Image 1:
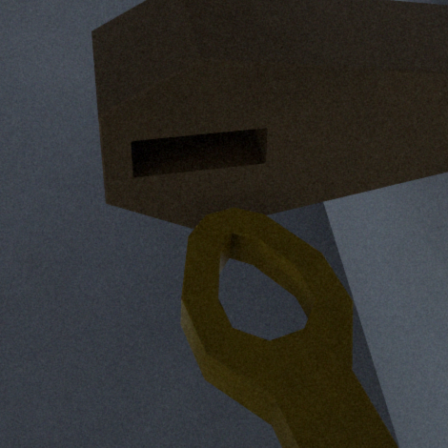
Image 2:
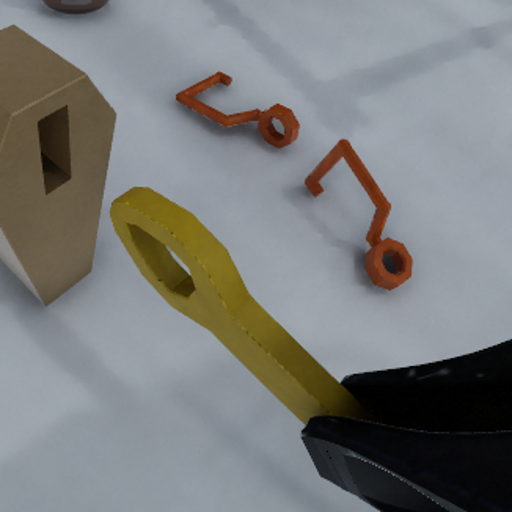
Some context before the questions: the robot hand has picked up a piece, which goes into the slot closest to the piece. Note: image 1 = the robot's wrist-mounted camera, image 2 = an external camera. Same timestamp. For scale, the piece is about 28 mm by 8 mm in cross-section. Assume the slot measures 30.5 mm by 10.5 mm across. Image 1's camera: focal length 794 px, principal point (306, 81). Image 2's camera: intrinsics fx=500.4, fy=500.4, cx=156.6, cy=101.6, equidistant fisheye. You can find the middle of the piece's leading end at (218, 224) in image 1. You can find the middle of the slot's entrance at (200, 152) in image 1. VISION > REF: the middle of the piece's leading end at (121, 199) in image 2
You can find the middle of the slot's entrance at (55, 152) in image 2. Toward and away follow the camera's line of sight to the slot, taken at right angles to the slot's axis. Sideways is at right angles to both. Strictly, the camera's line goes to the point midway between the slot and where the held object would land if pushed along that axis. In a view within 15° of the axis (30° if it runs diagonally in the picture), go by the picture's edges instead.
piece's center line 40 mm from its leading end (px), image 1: (309, 392)
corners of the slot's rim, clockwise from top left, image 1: (130, 141), (267, 127), (265, 163), (133, 177)
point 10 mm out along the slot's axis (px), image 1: (207, 181)
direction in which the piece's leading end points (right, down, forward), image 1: [-0.45, -0.57, 0.69]
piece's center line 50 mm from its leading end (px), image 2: (254, 339)
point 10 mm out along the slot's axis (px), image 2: (78, 171)
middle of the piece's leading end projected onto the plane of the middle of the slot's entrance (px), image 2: (60, 149)
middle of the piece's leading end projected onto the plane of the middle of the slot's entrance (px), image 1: (200, 146)

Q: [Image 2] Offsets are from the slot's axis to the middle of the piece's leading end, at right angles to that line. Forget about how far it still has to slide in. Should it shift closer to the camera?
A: Yes

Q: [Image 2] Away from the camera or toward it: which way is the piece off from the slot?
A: away

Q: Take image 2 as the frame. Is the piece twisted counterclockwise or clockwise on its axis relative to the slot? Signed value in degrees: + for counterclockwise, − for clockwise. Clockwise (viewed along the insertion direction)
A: -1

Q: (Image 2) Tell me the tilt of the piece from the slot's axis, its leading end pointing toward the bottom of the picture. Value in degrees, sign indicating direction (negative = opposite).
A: -9

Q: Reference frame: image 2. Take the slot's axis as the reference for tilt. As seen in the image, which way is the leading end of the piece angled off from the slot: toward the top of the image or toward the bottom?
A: top

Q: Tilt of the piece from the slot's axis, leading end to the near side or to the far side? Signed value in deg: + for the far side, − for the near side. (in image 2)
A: -9

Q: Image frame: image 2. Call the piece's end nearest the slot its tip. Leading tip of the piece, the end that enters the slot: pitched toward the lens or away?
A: Toward the lens
